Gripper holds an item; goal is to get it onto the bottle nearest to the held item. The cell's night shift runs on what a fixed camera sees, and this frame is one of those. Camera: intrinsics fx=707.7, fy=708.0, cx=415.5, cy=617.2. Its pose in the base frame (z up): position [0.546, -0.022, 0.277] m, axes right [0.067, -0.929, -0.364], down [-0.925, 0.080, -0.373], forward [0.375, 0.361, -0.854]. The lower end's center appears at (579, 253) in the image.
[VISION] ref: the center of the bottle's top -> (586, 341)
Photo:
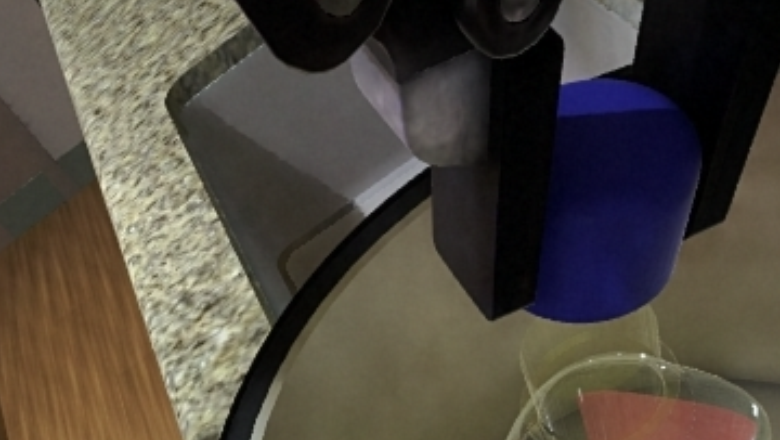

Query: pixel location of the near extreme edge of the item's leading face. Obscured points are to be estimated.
(594, 324)
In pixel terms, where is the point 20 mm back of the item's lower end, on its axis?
(597, 134)
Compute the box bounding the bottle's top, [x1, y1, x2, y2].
[519, 288, 657, 397]
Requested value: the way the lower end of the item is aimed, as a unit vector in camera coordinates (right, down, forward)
[0.09, 0.37, 0.92]
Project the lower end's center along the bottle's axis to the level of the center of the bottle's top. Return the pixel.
(594, 323)
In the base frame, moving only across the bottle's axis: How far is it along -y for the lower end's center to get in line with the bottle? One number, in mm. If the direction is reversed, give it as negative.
-2
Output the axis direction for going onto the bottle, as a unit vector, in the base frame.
[0.00, 0.00, -1.00]
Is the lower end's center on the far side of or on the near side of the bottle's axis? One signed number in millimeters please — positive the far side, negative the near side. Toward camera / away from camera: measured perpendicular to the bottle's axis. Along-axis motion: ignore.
4
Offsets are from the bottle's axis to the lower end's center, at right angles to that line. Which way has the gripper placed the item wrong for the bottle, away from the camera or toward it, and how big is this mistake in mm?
Away from the camera, 4 mm.
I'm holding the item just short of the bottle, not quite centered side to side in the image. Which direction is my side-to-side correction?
Leftward.
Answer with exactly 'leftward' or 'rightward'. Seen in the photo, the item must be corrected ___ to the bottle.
leftward
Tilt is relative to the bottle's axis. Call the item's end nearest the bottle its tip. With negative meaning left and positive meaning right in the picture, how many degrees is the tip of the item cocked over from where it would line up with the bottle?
-16°
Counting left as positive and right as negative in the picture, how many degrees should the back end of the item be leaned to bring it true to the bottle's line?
16°
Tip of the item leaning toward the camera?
No
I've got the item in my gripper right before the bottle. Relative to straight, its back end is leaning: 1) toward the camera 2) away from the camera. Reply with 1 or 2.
1
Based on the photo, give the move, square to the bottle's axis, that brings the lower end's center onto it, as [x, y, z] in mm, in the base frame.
[-4.0, 1.5, 0.0]
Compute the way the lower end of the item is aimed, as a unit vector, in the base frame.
[0.01, 0.28, -0.96]
